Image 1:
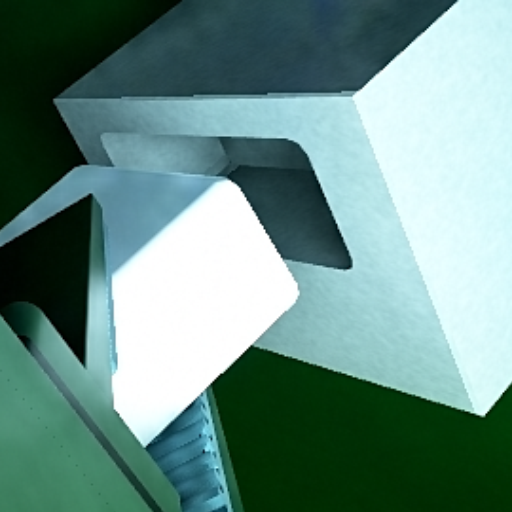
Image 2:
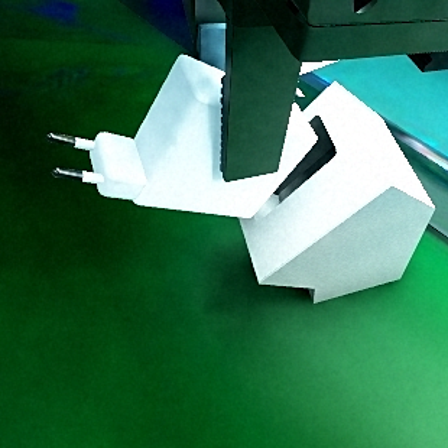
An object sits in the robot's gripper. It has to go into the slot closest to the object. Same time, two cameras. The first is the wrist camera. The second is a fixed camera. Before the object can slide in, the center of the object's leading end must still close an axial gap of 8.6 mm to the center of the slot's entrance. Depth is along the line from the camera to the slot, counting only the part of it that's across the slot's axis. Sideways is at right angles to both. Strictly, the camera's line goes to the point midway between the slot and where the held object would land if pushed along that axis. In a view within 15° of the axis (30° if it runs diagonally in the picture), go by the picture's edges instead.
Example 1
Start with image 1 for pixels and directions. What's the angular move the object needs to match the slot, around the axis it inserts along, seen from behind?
5 degrees clockwise

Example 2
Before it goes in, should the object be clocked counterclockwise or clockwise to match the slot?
clockwise
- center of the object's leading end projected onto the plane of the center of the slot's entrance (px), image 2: (285, 169)
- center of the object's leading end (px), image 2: (274, 164)
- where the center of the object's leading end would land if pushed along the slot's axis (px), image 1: (211, 191)
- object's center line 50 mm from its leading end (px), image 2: (184, 140)

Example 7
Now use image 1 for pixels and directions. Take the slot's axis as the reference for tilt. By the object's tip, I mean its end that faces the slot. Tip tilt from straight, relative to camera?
6° toward the camera.

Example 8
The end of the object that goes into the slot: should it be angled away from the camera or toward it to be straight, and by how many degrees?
Away from the camera, 6°
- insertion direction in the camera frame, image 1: [0.71, -0.62, 0.35]
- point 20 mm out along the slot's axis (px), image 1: (143, 257)
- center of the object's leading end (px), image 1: (182, 218)
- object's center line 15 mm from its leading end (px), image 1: (126, 268)
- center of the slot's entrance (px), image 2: (286, 170)
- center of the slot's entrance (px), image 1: (213, 195)
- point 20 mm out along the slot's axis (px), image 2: (258, 158)
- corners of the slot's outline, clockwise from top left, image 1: (96, 132), (300, 138), (358, 272), (151, 234)
